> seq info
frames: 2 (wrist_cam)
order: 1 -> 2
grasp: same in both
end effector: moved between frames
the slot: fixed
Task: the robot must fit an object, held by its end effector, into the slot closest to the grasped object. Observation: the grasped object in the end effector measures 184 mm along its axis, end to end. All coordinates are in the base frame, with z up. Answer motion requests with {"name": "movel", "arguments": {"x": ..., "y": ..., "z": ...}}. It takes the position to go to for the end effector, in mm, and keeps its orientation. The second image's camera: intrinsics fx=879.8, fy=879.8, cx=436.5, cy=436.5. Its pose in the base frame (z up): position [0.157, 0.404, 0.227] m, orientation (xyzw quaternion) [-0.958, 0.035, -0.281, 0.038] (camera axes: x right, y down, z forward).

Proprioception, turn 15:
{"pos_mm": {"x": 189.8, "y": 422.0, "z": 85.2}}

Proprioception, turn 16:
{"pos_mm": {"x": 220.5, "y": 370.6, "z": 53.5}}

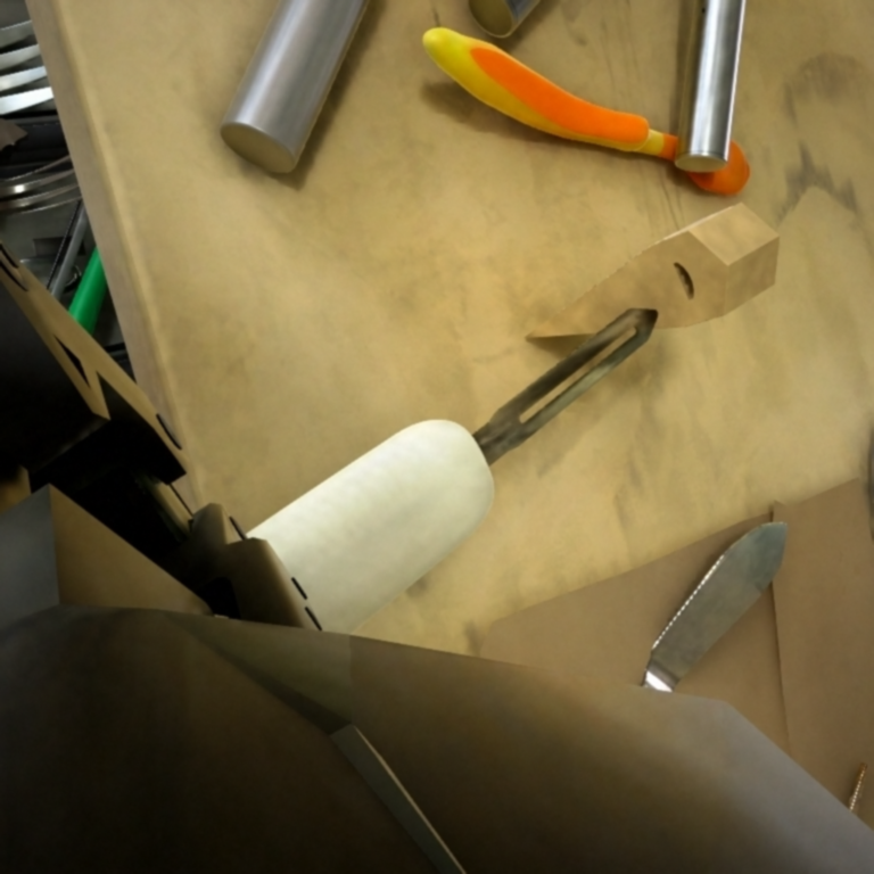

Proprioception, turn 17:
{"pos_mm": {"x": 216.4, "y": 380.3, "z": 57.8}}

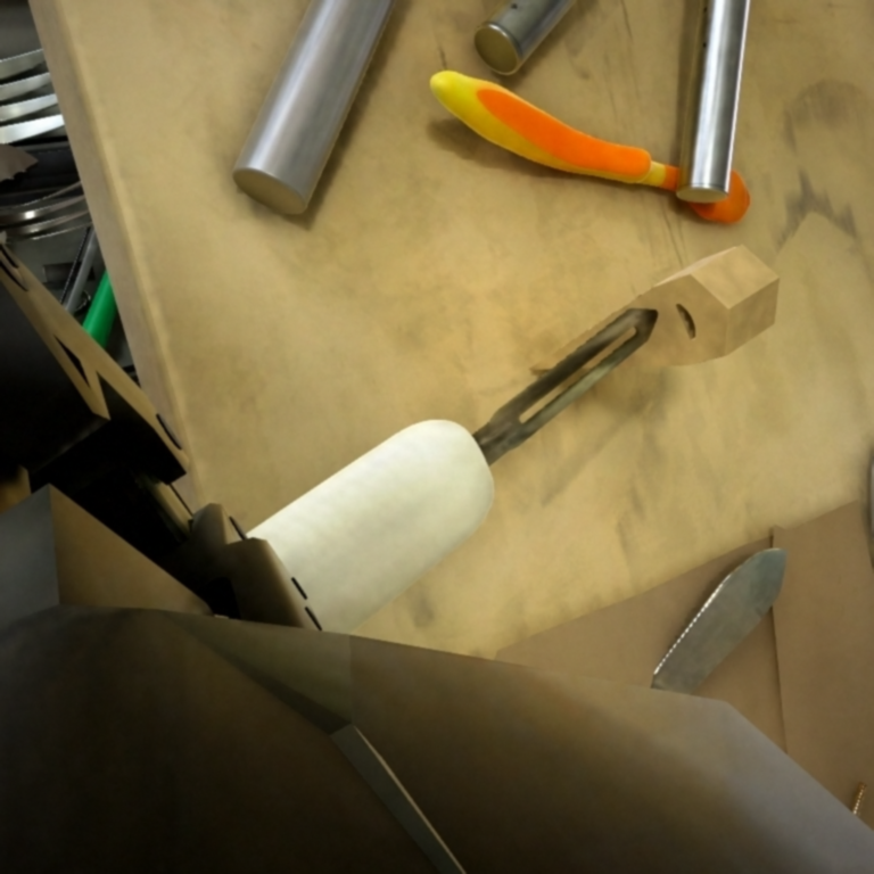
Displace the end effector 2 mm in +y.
{"name": "movel", "arguments": {"x": 216.4, "y": 382.3, "z": 57.8}}
